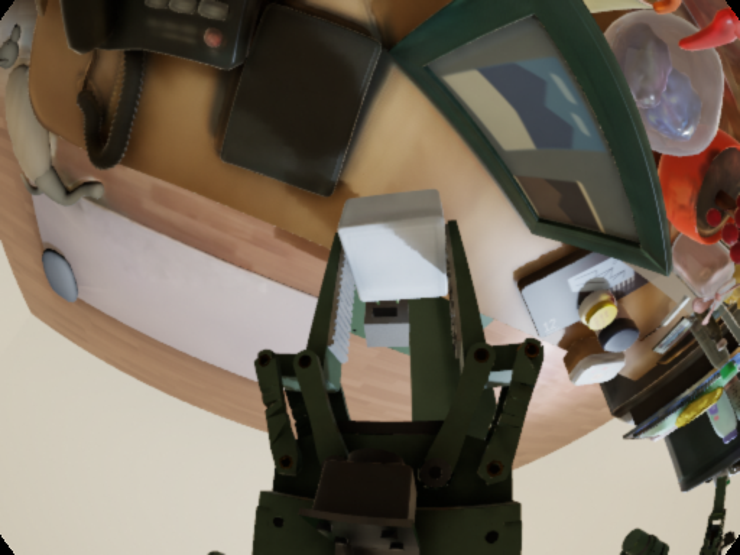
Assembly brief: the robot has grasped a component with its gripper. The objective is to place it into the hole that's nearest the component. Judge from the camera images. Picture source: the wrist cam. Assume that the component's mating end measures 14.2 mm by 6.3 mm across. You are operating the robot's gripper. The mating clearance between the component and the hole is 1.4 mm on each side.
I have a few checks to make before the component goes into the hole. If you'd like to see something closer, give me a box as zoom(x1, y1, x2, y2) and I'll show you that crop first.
zoom(340, 210, 490, 360)
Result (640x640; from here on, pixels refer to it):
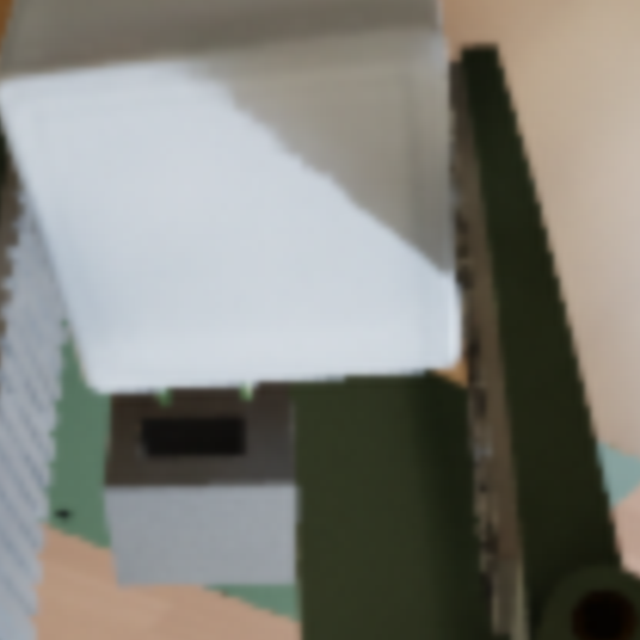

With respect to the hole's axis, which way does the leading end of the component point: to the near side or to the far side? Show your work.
If it were straight, the component would be seen about 46° from end-on
It's seen about 43° from end-on
Its rear end leans 46 - 43 = 3° to the near side, so its leading end points to the far side
Answer: far side

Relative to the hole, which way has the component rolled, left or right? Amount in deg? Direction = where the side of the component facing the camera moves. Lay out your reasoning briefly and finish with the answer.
Across its leading end, its midline runs from [161, 390] to [252, 384]
Matched to the hole, that would run from [161, 392] to [252, 382]
So it's rolled about 3° left
Answer: 3° left

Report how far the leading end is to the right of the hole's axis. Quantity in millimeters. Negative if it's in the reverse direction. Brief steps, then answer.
Leading end at [206, 387], hole at [191, 436]
Gap along the axis ≈ 12.5 mm
Pushed straight in, it lands at [210, 443]
Its miss has a component of 18.2 px right
Scale that way ≈ 6.19 px/mm
Offset = 18.2 / 6.19 = 2.9 mm
Answer: 2.9

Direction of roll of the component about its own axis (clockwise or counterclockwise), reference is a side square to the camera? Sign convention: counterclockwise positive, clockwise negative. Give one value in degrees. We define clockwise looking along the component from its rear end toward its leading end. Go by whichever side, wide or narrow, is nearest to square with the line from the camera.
-13
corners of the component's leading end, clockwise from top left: [163, 375], [252, 369], [251, 400], [160, 406]
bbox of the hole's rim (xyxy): [137, 415, 244, 458]
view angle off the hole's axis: 44°
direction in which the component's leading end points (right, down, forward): [0.20, 0.71, 0.67]
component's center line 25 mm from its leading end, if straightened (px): [198, 260]
